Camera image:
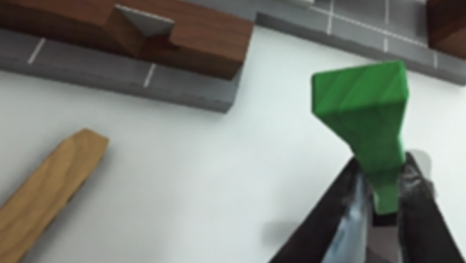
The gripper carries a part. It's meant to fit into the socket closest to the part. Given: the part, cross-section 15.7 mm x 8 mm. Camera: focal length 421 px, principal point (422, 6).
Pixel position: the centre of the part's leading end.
(398, 198)
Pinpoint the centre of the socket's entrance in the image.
(393, 209)
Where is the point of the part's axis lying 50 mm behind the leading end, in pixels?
(382, 151)
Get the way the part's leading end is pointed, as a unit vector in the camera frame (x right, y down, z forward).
[0.03, 0.58, 0.81]
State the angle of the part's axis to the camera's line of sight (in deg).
12.2°
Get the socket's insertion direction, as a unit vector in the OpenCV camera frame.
[0.03, 0.56, 0.83]
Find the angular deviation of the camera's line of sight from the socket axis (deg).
9.9°
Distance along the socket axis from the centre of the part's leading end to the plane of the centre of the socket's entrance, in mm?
Can't tell exactly from nearly end-on: probably 0 to 17 mm. A side view would help.
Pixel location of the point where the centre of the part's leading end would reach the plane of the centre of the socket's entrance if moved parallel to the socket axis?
(400, 201)
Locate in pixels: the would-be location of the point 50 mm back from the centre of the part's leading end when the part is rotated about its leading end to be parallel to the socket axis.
(382, 157)
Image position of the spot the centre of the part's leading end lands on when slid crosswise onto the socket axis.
(392, 206)
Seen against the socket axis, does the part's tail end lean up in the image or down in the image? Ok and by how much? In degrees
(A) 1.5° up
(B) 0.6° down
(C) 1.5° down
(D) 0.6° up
A
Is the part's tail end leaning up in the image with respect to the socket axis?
yes
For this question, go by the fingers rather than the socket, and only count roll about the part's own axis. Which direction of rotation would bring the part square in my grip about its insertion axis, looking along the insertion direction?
Clockwise
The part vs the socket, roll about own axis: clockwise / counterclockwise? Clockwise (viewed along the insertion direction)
counterclockwise
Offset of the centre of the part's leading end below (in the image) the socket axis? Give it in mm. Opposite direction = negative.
-3
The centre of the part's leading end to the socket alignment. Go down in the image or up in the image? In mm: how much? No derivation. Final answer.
down, 3 mm
